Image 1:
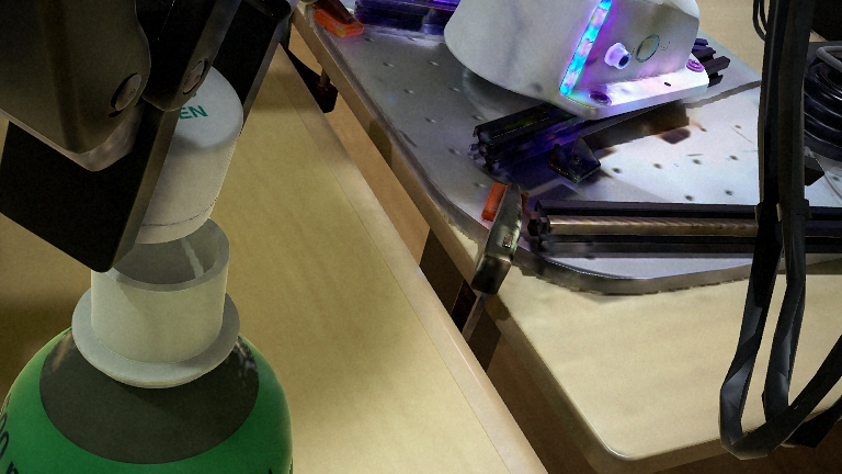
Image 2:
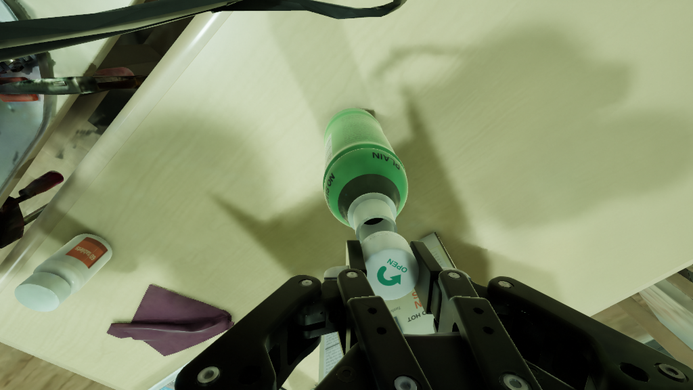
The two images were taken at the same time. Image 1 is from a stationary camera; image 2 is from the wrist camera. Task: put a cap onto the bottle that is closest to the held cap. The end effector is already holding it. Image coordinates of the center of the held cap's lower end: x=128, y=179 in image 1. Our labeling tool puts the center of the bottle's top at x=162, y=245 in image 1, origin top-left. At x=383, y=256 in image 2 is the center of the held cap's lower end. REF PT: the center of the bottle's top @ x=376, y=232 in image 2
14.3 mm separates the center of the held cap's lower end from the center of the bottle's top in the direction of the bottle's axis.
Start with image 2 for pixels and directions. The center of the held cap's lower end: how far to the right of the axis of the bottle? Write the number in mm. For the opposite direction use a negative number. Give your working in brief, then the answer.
Leading end at x=383, y=256, bottle at x=376, y=232
Gap along the axis ≈ 14.3 mm
Pushed straight on, it lands at x=379, y=240
Its miss has a component of 1.2 px to the right
Scale that way ≈ 1.66 px/mm
Offset = 1.2 / 1.66 = 0.7 mm
So: 0.7
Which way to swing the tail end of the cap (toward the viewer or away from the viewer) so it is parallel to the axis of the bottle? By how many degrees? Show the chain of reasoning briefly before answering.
Leading end at x=383, y=256
20 mm back along its center line: x=390, y=274
If it were straight, that would be at x=390, y=281
The difference has a component of 6.4 px toward the viewer
At about 1.48 px/mm, that's 6.4 / 1.48 = 4.3 mm
Its tail end leans asin(4.3 / 20) = 12° that way, so its leading end points away from the viewer
So: Away, 12°
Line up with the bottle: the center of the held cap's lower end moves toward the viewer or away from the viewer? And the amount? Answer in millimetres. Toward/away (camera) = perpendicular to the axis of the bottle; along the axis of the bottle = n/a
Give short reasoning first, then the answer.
Image 2: leading end at x=383, y=256, bottle at x=376, y=232
Image 1: leading end at x=128, y=179, bottle at x=162, y=245
Let g be the gap along the axis, d the offset away from image 2's camera, and s the offset to the right in image 2
s ≈ 0.7 mm
In image 2 it looks 13.6 mm out along the axis: 0.59 g + 0.81 d = 13.6
In image 1 it looks -6.3 mm across the axis (right is positive): -0.98 d - 0.22 s = -6.3
Solving: g = 14.4 mm, d = 6.3 mm
So: Toward, 6.3 mm
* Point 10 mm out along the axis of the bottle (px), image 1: x=164, y=203
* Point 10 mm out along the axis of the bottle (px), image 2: x=379, y=243
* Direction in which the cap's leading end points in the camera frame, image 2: [-0.04, -0.26, 0.96]
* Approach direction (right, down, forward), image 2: [-0.05, -0.46, 0.88]
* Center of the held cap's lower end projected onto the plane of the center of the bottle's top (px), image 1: x=127, y=241
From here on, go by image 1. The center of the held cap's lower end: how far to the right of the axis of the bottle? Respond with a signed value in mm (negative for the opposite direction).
-6.3
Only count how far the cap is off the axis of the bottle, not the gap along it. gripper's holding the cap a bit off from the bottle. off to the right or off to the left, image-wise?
to the left
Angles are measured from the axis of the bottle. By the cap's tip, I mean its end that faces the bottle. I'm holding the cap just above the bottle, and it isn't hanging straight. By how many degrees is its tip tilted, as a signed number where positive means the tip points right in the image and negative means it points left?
-12°
